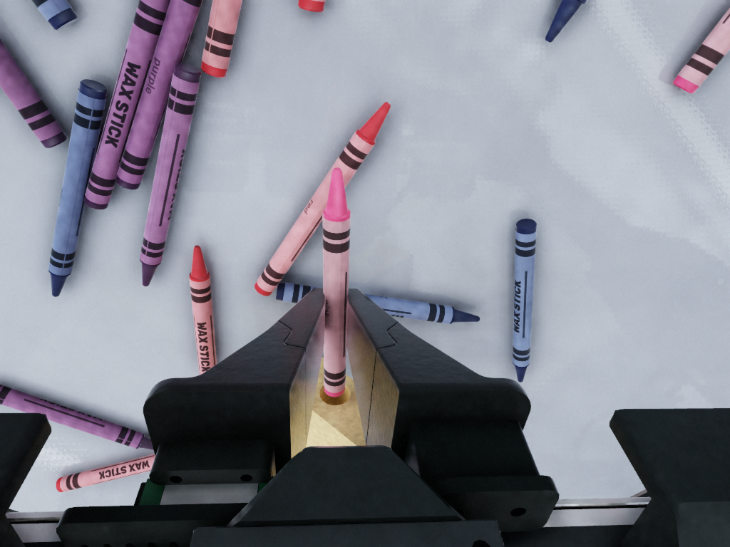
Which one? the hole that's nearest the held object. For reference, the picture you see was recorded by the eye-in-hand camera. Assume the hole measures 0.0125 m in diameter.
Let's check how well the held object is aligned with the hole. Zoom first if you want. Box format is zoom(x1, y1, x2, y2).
zoom(270, 320, 400, 450)
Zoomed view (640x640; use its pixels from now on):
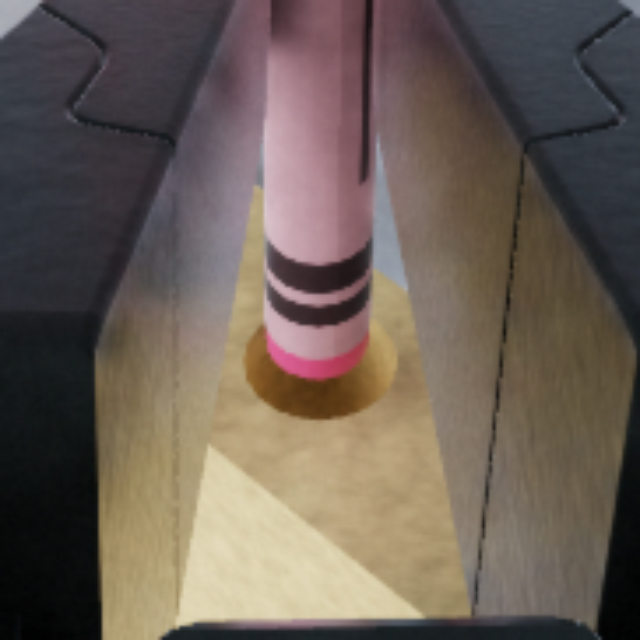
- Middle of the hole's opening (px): (320, 360)
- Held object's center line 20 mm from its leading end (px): (319, 167)
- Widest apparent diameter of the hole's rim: 152 px
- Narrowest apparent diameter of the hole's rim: 115 px
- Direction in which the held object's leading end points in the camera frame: [-0.05, 0.80, 0.60]
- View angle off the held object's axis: 40°
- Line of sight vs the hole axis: 42°
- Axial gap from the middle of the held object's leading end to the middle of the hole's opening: 7.1 mm
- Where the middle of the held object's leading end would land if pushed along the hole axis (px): (316, 403)
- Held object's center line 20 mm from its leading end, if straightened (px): (322, 156)
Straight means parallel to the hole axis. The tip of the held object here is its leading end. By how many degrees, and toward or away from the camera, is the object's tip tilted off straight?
3 degrees, away from the camera.
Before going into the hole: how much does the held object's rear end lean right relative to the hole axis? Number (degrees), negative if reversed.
0
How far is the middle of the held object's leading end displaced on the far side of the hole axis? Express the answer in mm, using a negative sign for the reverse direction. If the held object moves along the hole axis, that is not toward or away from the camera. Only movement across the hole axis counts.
-4.6
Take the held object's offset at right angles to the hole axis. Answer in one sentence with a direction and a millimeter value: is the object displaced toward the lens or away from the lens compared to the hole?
It is displaced 4.6 mm toward the lens.
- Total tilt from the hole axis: 3°
